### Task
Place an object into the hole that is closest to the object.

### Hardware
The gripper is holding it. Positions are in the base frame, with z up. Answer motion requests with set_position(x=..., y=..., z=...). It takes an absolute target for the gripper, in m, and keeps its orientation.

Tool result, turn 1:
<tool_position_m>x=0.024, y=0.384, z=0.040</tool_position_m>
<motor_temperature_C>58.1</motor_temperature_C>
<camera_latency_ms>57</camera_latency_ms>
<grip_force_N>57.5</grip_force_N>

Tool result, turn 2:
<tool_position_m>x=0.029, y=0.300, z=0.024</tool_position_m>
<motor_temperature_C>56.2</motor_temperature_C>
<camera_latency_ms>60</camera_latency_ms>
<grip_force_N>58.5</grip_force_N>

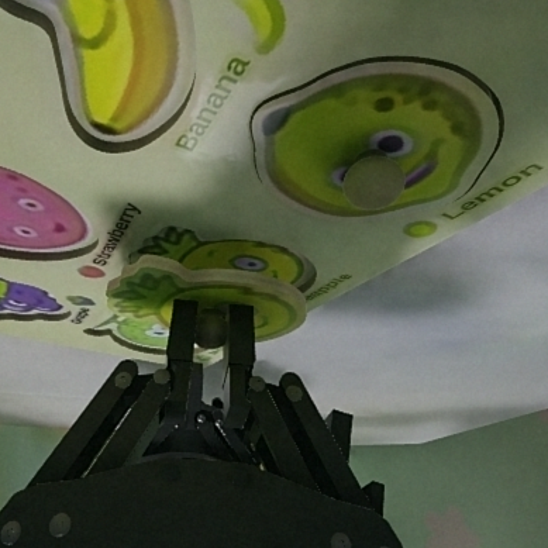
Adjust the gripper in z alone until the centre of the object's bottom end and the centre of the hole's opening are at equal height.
set_position(x=0.029, y=0.300, z=0.011)
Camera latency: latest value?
60 ms
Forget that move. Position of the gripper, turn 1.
x=0.024, y=0.384, z=0.040
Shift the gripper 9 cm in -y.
set_position(x=0.029, y=0.210, z=0.024)
